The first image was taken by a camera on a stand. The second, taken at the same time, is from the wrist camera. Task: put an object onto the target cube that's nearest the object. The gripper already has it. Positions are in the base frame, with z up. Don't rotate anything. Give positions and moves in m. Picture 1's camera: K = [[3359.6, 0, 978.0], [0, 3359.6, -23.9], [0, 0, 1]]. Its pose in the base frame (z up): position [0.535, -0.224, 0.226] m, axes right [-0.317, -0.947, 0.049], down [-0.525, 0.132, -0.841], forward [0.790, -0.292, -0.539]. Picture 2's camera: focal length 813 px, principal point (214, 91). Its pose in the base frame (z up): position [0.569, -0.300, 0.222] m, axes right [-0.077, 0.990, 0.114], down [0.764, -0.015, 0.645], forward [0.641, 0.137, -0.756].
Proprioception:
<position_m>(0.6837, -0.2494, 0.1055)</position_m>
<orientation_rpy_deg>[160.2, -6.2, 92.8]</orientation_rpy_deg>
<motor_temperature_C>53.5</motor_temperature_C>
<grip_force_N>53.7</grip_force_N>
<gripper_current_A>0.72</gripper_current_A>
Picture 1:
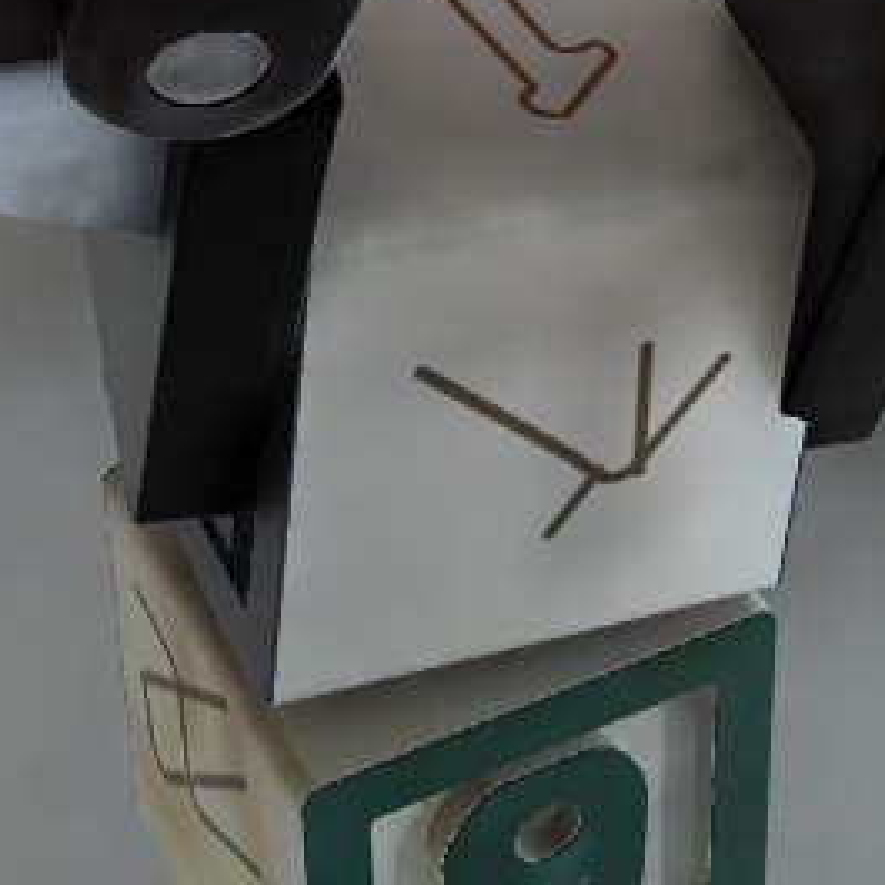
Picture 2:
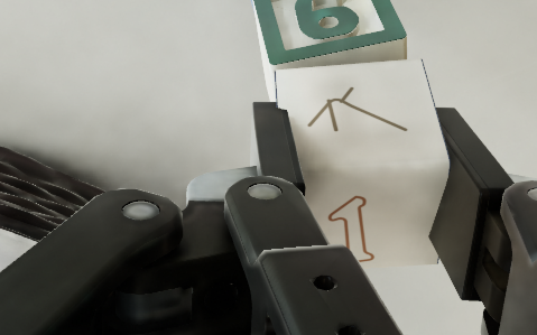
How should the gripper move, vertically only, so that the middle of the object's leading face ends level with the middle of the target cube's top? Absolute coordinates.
(0.6837, -0.2494, 0.1019)
